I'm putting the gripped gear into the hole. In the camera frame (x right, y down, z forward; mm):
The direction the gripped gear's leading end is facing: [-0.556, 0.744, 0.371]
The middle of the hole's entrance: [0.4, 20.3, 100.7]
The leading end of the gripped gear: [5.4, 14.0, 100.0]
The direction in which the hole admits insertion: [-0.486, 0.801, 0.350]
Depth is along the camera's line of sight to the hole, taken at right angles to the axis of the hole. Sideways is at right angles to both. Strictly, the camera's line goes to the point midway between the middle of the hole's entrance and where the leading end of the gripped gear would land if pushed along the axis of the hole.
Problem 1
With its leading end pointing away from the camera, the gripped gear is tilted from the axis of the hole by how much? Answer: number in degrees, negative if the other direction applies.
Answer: +1
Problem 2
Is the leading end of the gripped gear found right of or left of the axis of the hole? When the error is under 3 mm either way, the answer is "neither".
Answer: neither
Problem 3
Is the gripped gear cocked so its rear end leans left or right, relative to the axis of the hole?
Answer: Right
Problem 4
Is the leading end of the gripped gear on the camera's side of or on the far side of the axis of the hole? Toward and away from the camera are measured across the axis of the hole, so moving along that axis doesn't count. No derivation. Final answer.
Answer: Far side
